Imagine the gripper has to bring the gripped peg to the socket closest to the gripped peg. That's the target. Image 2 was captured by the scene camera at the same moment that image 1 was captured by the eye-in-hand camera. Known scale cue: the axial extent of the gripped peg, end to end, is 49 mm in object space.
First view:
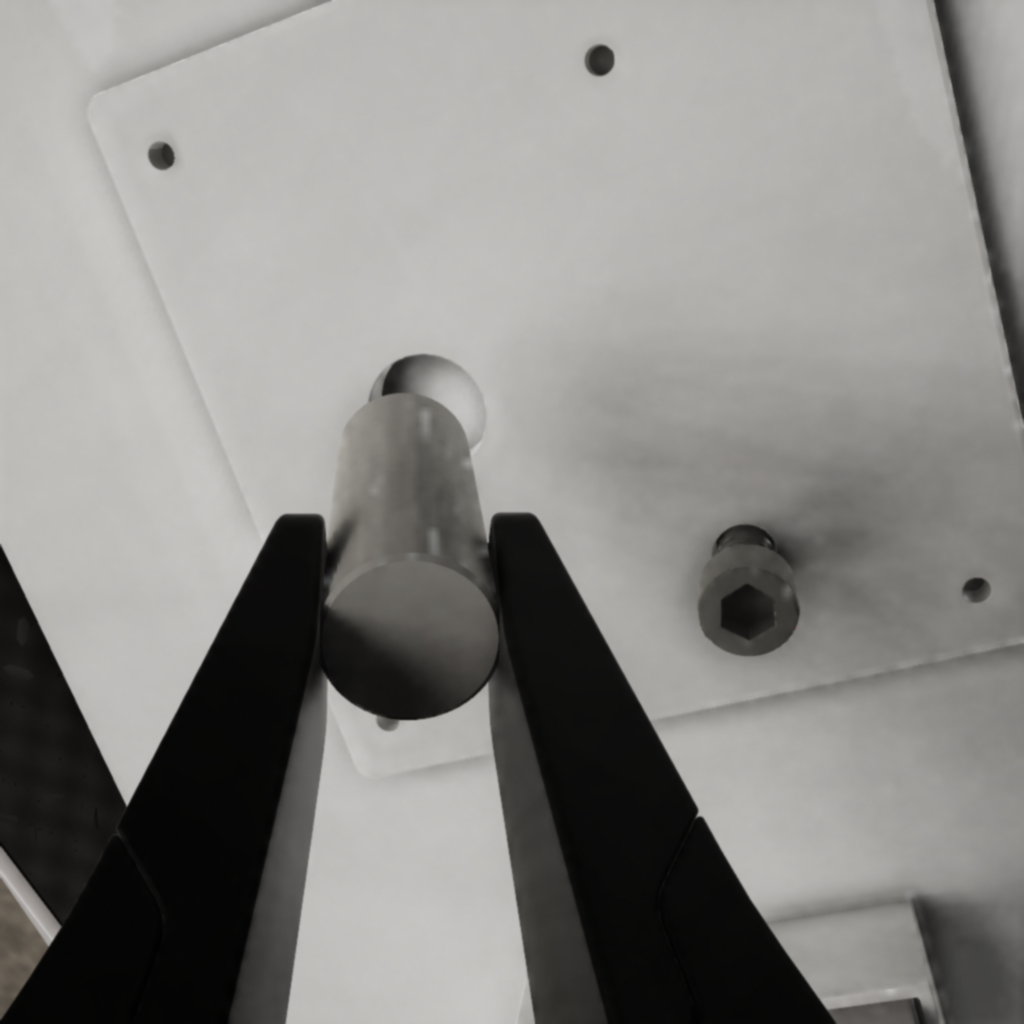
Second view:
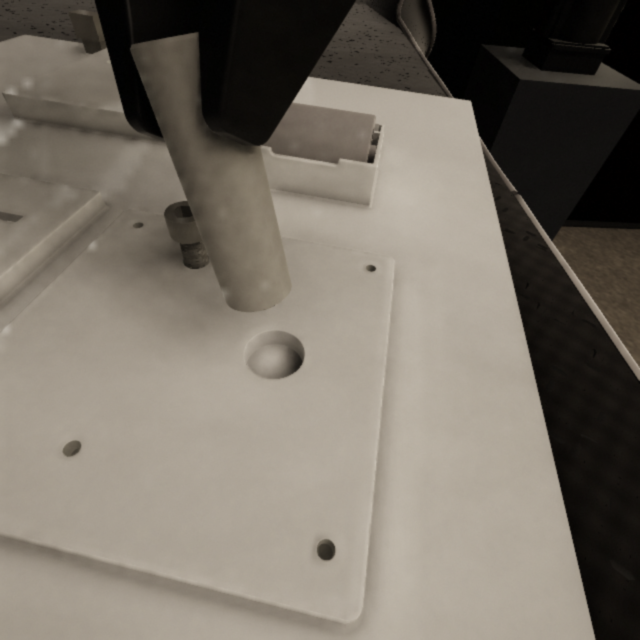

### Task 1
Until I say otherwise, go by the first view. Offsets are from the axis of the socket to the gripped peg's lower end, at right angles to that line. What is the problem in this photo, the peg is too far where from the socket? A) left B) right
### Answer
B

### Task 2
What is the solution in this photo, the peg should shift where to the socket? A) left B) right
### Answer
A

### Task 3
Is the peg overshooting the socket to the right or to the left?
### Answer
right

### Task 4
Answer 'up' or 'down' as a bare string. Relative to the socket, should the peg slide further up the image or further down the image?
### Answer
down

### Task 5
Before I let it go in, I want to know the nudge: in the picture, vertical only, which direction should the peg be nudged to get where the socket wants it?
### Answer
Down

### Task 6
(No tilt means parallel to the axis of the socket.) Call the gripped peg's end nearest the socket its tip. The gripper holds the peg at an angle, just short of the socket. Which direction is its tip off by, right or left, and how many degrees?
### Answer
Left, 15 degrees

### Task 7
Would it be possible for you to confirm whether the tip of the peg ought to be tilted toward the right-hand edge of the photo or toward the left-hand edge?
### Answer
It ought to be tilted toward the right-hand edge.

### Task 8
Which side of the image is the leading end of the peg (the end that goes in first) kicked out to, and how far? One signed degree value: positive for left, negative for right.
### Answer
15°

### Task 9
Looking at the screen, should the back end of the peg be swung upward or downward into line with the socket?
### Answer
upward
